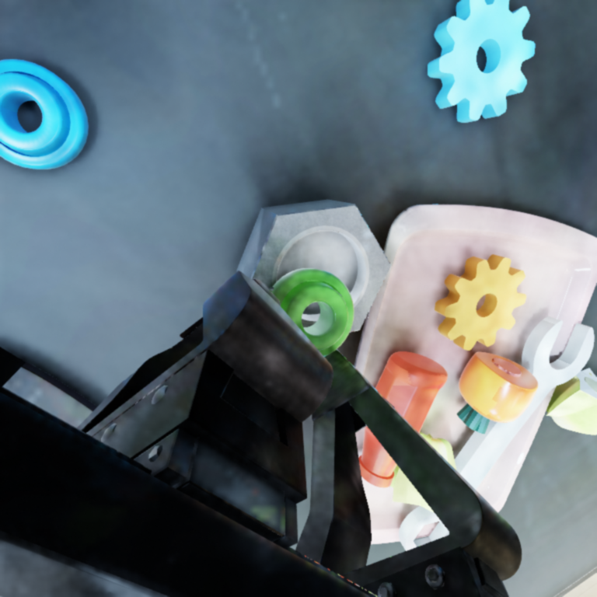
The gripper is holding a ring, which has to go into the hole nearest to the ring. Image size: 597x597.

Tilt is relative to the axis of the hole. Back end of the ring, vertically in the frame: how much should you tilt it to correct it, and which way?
10°, down
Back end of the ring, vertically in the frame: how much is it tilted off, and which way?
10°, up
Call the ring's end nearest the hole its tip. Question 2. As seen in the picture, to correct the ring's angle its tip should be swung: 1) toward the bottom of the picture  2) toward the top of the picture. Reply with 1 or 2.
2
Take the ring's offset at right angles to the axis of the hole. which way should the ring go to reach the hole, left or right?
right
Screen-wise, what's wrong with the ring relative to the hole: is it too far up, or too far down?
It's too far down on the screen.
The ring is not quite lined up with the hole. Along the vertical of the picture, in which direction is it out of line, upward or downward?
Downward
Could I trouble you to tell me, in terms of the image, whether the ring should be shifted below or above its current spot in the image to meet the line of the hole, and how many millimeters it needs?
Above, 11.0 mm
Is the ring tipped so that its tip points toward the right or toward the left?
Its tip points toward the left.
